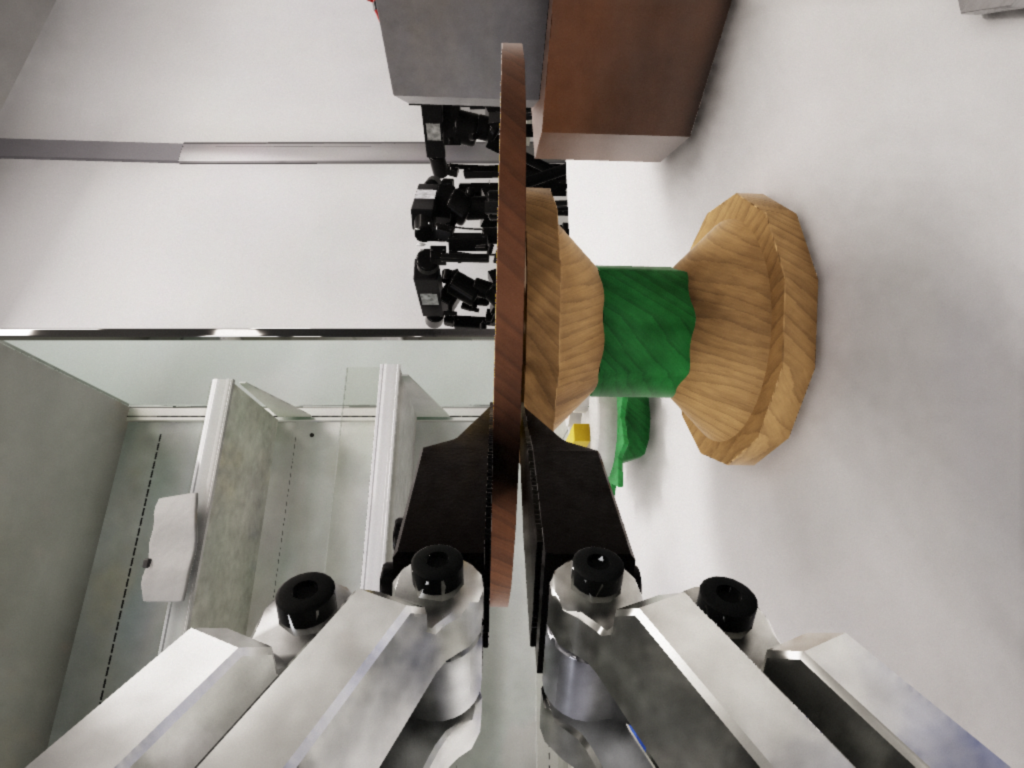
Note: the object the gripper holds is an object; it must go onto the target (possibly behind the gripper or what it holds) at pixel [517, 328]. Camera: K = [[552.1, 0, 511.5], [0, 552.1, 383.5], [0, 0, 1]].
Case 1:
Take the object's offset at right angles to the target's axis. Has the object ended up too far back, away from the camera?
No
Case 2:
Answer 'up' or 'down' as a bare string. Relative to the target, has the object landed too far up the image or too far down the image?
down
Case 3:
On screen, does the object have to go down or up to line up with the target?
Up
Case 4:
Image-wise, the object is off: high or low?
Low
